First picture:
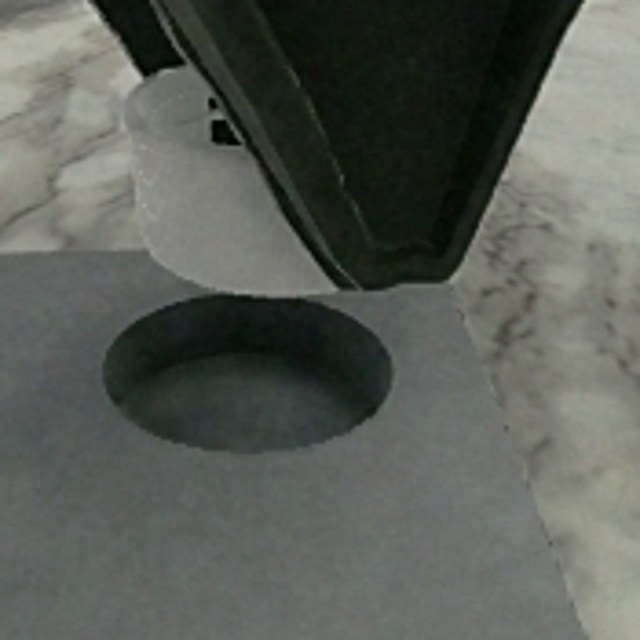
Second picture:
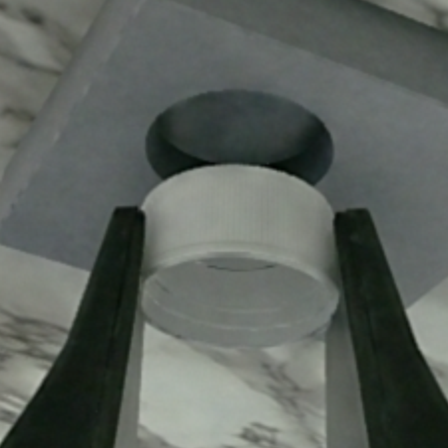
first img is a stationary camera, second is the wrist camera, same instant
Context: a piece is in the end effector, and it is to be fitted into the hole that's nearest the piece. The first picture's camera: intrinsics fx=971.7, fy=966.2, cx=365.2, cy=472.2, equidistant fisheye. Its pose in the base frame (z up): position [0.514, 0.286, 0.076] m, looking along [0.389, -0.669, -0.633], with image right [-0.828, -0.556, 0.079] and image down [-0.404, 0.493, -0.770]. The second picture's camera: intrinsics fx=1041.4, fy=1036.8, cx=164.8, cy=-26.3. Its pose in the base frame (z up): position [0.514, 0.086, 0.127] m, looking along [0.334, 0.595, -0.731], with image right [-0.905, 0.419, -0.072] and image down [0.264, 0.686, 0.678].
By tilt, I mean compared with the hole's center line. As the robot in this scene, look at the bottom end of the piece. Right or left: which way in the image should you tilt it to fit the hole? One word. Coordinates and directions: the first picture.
left

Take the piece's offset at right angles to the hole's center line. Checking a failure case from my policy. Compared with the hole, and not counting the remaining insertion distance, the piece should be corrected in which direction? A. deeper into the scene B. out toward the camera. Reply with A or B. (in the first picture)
B

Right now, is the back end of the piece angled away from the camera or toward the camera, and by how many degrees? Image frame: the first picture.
Toward the camera, 2 degrees

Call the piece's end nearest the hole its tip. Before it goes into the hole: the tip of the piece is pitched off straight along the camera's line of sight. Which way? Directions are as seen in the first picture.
Away from the lens

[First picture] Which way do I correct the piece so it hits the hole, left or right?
left

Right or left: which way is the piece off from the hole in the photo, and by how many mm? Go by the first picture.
Right, 4 mm
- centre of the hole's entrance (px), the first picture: (248, 362)
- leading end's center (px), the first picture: (287, 227)
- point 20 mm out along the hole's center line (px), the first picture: (251, 194)
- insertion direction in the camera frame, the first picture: [-0.08, 0.77, 0.63]
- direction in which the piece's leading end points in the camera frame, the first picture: [-0.03, 0.74, 0.67]
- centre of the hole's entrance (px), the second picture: (238, 151)
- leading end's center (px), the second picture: (236, 214)
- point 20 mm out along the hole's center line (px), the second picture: (236, 254)
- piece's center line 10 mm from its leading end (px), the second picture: (235, 273)
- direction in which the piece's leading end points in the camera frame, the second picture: [0.06, -0.73, 0.68]
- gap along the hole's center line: 15 mm
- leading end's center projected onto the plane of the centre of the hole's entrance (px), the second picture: (238, 135)
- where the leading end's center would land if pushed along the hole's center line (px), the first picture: (282, 353)

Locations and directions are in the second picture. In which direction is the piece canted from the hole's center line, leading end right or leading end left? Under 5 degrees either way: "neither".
neither
